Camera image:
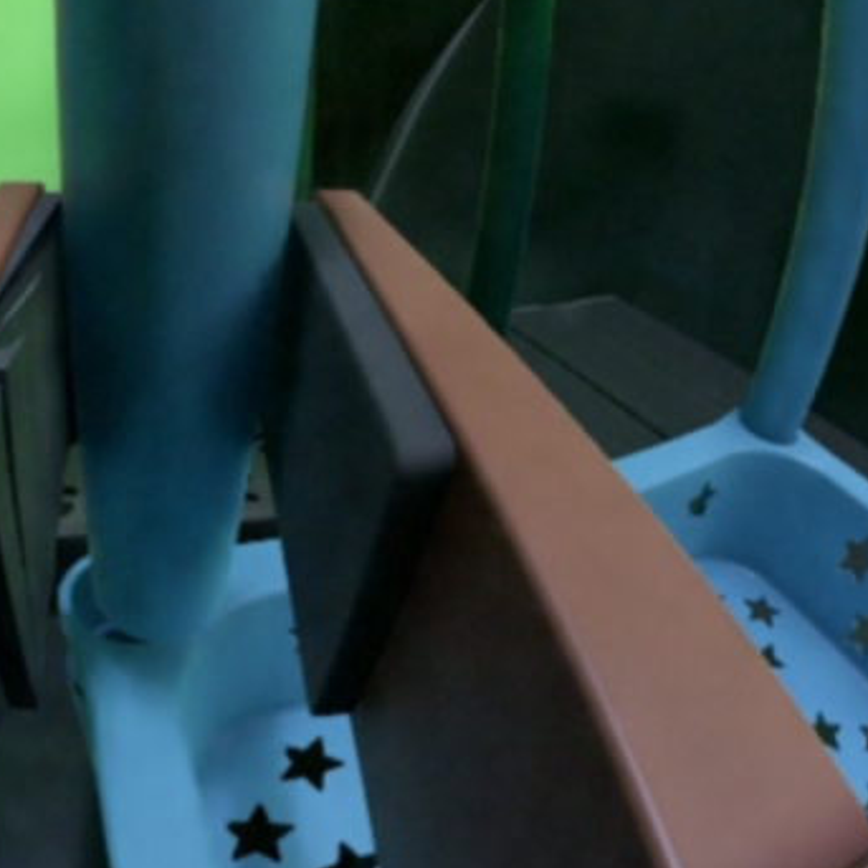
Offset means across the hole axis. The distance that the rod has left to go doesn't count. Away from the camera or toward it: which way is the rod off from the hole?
toward
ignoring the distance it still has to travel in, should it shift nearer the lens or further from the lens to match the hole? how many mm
further from the lens, 9 mm
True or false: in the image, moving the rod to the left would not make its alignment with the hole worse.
True
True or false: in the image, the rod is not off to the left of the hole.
True
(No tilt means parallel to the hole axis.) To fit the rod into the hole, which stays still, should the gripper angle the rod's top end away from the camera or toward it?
Angle the top end 8 degrees away from the camera.
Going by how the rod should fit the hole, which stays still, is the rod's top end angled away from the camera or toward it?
The top end is angled 8 degrees toward the camera.
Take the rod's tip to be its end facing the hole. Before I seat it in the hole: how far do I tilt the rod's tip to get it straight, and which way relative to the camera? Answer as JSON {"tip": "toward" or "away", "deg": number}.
{"tip": "toward", "deg": 8}
